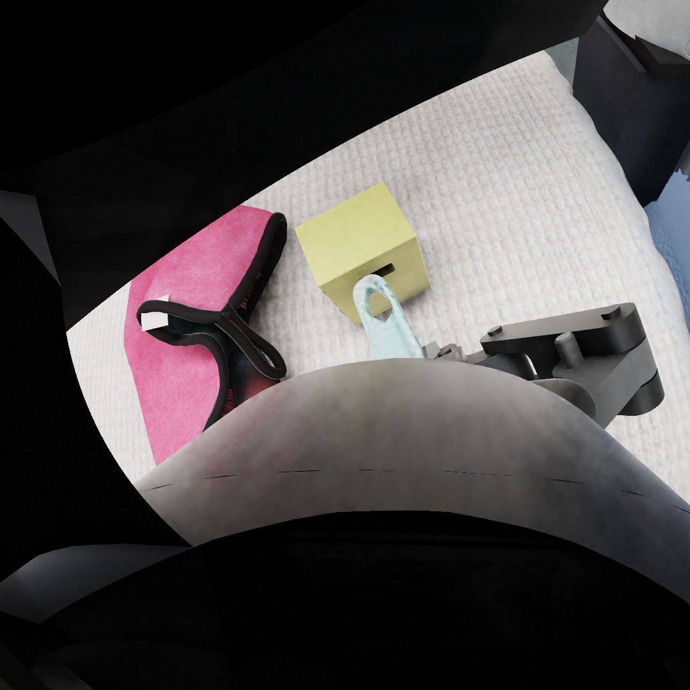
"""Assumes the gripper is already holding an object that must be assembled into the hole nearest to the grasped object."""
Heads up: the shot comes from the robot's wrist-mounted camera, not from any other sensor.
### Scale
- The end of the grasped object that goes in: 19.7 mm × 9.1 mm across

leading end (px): x=366, y=279
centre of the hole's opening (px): x=377, y=275
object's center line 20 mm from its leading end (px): x=381, y=312
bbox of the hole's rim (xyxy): [357, 262, 395, 287]
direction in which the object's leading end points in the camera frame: [-0.37, -0.81, 0.46]
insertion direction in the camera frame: [-0.39, -0.81, 0.45]

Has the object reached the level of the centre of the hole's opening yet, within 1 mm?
no
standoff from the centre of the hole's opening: 0.63 cm
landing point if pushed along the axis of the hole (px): x=361, y=270
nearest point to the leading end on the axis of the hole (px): x=381, y=284
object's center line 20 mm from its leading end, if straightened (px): x=382, y=312

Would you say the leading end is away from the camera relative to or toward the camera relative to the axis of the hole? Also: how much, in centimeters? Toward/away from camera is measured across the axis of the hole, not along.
1.24 cm toward

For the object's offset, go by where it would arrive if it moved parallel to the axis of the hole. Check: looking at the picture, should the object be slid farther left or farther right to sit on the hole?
Farther right
